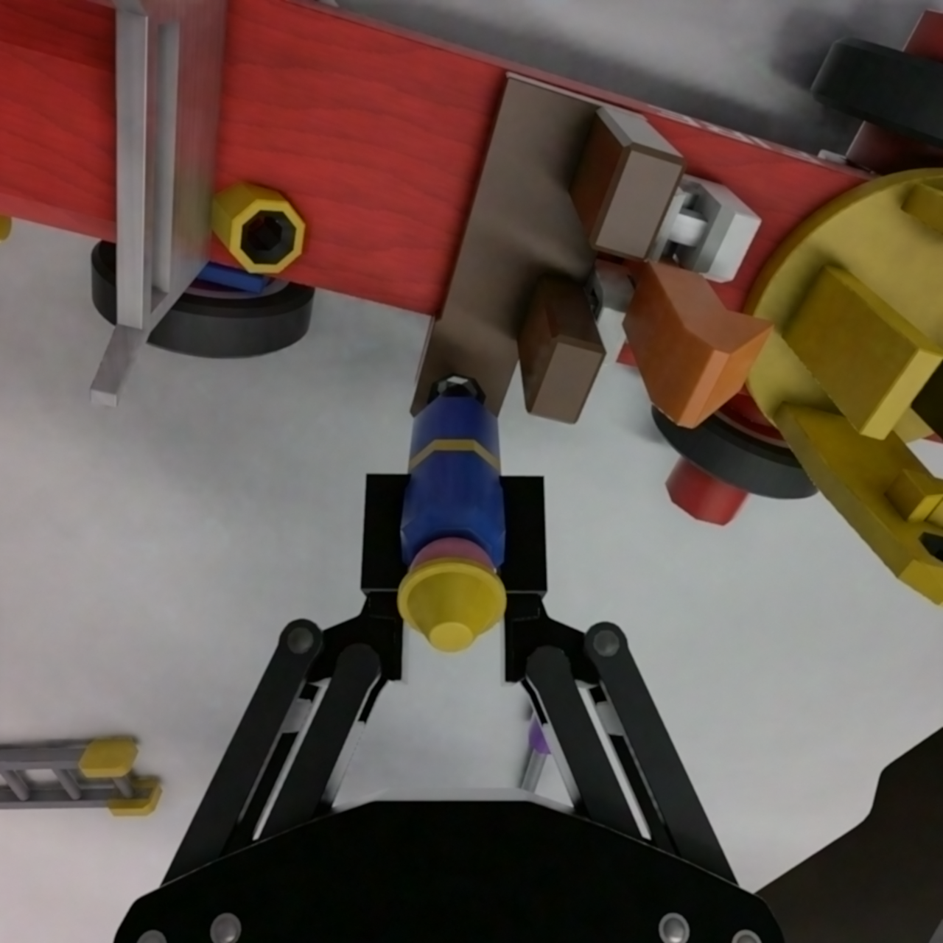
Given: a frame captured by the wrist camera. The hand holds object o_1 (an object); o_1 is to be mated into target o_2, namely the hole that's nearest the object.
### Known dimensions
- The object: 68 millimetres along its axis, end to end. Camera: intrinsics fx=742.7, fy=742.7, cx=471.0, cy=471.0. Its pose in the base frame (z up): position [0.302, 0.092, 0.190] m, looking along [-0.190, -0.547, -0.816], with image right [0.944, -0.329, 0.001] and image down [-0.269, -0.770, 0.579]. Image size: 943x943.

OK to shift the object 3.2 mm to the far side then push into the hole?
Yes. It's already straight, so go ahead.

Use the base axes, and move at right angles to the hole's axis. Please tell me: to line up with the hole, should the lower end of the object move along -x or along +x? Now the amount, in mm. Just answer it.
1.2 mm -x

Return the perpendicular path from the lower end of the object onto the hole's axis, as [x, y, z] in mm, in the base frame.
[-1.2, -3.0, 0.0]

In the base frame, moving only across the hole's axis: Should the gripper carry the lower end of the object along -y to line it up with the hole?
Yes

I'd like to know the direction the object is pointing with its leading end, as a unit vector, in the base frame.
[0.00, 0.00, -1.00]
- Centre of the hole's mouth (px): [456, 399]
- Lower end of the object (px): [456, 391]
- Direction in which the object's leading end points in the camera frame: [0.00, -0.58, 0.82]
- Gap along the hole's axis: 2.4 mm
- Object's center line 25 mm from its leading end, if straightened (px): [454, 459]
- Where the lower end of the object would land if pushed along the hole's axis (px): [456, 386]
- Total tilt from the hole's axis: 0.2°
